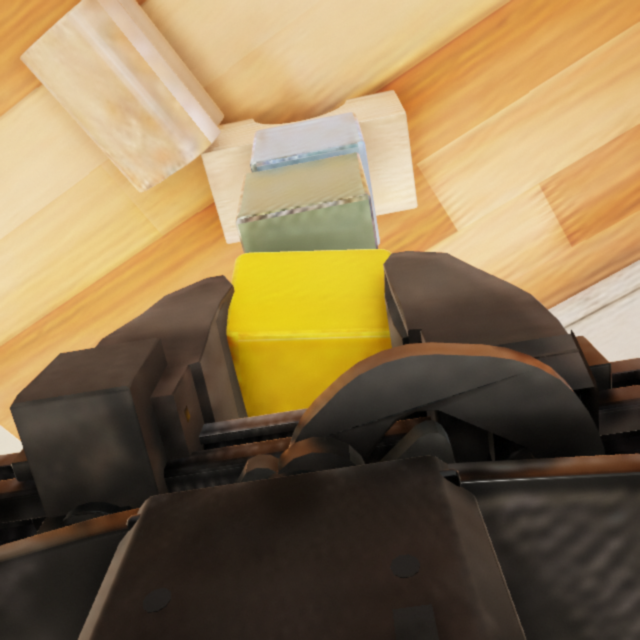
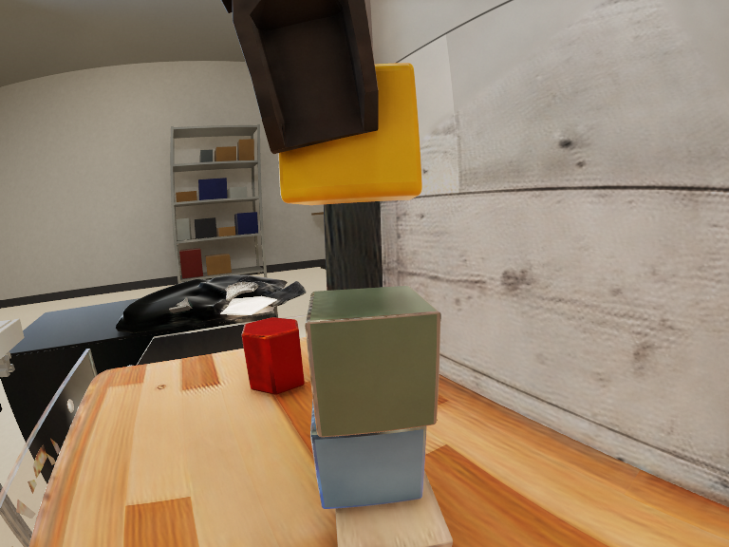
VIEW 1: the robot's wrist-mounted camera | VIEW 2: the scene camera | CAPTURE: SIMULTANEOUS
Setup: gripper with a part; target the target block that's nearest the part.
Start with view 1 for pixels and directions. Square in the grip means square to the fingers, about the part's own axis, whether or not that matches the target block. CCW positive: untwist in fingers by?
+9°
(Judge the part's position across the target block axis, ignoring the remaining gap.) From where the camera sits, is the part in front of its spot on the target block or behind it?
in front
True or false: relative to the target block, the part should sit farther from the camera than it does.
True
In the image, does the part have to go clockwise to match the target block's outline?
No.
